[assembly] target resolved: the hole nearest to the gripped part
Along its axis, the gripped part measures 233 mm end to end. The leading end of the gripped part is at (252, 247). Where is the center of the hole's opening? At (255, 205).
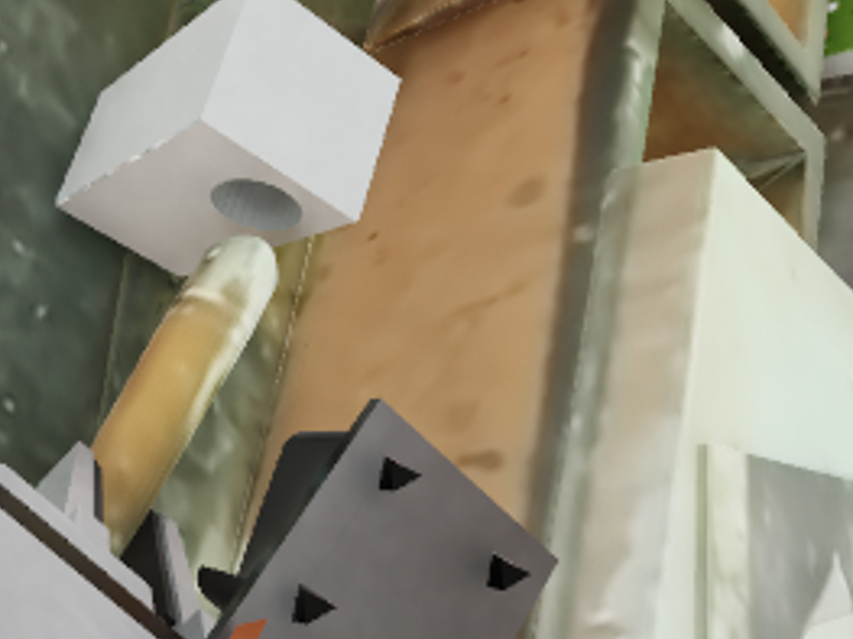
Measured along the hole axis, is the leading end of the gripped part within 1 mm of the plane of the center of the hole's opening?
no
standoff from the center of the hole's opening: 11.6 mm
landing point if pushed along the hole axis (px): (266, 206)
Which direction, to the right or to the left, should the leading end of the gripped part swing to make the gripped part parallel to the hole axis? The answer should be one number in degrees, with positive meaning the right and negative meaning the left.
-9.8
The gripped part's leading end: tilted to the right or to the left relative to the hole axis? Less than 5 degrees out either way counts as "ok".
right
